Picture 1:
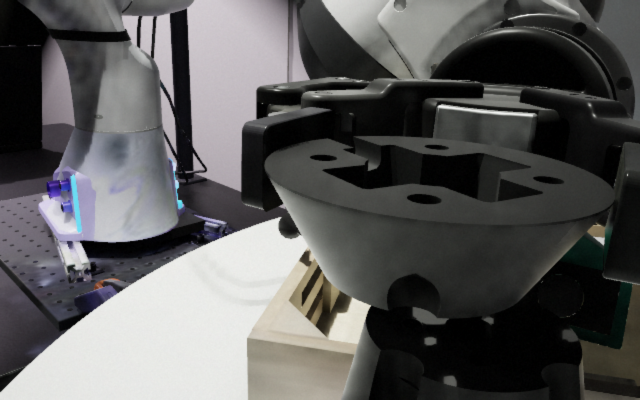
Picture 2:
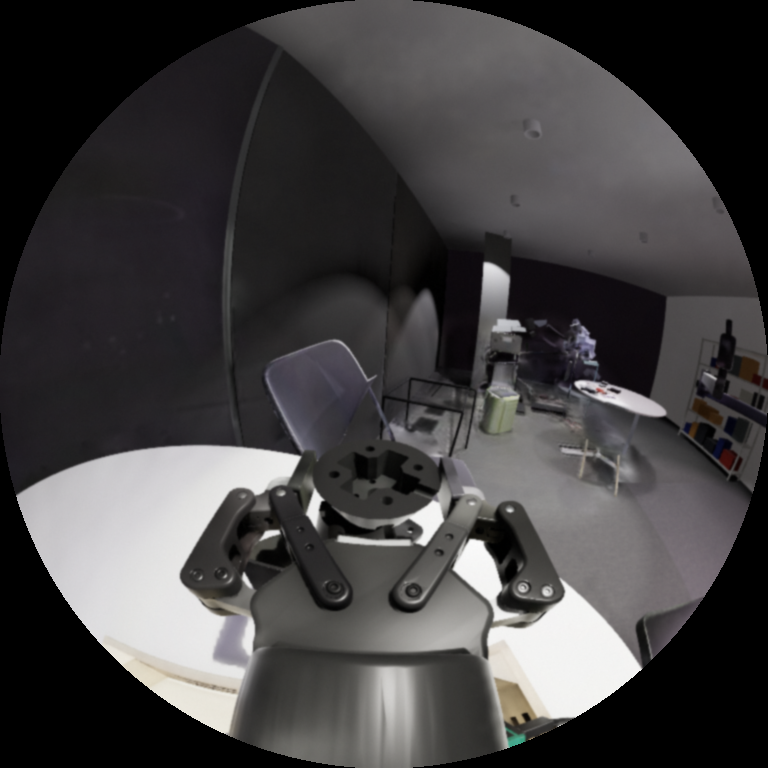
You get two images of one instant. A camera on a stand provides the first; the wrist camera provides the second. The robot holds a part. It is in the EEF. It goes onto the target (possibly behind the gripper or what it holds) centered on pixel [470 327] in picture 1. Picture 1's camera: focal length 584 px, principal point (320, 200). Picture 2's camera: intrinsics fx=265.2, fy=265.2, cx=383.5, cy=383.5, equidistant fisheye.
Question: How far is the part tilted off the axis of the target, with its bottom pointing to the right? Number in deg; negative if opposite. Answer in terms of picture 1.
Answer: -1
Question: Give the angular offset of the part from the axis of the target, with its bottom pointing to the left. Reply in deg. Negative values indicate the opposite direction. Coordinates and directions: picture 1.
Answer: 1
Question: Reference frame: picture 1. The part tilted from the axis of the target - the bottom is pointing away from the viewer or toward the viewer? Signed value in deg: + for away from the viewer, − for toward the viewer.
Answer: -1
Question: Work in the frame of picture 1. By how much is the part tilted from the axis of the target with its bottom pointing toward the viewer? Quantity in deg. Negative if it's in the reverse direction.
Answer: 1
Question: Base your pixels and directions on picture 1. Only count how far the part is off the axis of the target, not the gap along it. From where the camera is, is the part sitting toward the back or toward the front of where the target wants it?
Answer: back
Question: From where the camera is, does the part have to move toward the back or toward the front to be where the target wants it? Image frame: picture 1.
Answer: front
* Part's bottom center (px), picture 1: (421, 269)
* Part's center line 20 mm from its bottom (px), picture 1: (429, 188)
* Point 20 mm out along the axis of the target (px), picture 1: (480, 246)
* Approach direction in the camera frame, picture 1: [-0.03, 0.95, 0.31]
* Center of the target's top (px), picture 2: (355, 508)
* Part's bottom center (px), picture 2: (375, 501)
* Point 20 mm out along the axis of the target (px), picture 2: (355, 485)
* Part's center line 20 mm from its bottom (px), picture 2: (377, 477)
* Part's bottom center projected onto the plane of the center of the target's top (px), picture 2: (375, 512)
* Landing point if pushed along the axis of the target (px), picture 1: (417, 308)
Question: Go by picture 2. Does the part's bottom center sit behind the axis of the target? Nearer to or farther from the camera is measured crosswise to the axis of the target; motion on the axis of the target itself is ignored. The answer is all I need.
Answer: No
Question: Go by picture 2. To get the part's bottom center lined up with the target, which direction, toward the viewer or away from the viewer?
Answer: Away
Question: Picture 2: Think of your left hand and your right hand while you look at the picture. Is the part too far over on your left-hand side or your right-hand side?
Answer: It's too far over on the right-hand side.
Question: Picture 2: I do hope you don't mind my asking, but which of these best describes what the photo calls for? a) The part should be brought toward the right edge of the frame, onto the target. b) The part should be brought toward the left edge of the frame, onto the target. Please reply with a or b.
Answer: b
